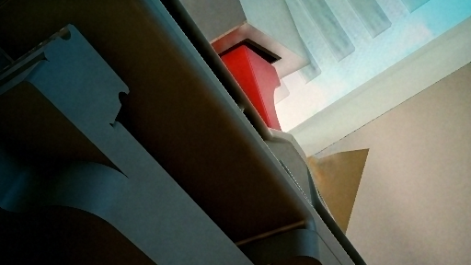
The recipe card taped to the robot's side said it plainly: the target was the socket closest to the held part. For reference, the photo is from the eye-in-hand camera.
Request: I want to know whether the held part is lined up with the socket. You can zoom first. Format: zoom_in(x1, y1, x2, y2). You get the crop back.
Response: zoom_in(130, 0, 330, 200)
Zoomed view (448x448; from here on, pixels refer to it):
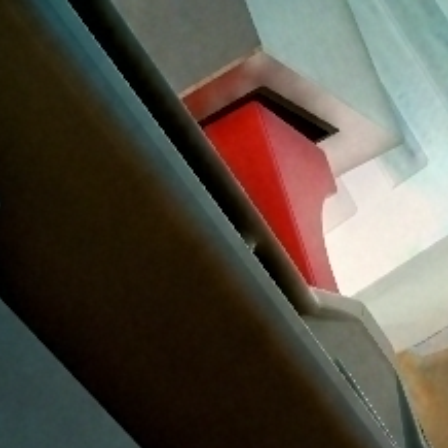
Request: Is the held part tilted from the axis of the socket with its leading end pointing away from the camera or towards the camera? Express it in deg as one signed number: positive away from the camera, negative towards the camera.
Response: +5.5
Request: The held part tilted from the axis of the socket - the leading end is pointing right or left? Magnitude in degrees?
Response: right, 2.7°
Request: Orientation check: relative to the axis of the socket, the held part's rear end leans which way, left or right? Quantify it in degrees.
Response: left, 2.7°
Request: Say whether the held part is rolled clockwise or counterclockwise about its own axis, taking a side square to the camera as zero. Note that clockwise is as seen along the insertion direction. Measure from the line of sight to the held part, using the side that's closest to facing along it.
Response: counterclockwise
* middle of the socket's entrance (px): [222, 155]
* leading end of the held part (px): [221, 162]
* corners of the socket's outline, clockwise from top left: [106, 179], [258, 92], [330, 132], [194, 205]
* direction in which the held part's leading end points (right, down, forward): [-0.26, -0.91, 0.33]
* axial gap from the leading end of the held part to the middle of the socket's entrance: 2.0 mm
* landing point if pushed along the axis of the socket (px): [218, 152]
